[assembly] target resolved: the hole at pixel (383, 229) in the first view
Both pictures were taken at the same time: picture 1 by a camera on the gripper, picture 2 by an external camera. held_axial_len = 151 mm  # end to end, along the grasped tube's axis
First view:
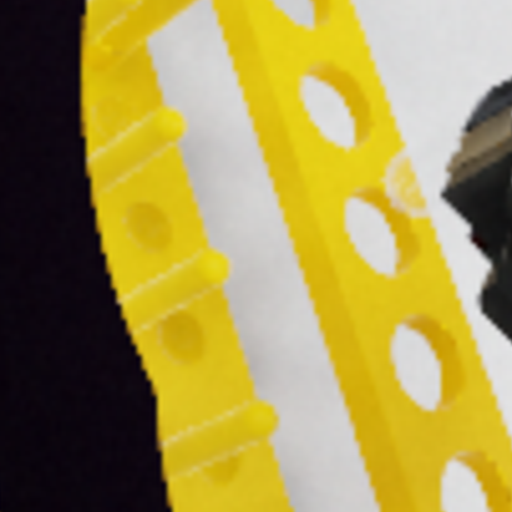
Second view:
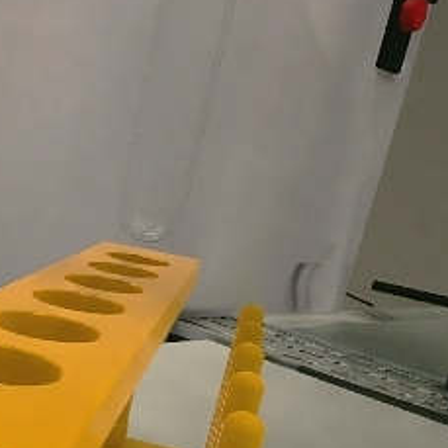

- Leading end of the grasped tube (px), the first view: [396, 195]
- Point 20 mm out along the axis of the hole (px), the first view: [445, 196]
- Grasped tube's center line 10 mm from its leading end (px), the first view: [428, 176]
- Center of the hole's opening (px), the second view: [79, 301]
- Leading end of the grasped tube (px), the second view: [142, 241]
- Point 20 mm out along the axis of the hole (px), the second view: [95, 216]
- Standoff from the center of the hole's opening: 17 mm
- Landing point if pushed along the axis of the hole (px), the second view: [127, 313]
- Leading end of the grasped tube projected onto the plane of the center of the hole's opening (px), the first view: [343, 224]
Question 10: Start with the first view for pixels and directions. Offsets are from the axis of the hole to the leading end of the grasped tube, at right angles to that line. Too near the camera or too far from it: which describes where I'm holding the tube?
Too near the camera.
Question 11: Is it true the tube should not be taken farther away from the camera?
No
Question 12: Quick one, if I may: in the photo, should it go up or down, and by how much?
Down, 5 mm
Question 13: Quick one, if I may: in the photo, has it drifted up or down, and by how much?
Up, 5 mm
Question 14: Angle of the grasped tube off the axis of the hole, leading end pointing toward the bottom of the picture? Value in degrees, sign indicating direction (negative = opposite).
1
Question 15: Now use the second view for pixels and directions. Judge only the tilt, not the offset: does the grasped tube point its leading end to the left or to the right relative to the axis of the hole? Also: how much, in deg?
1° left
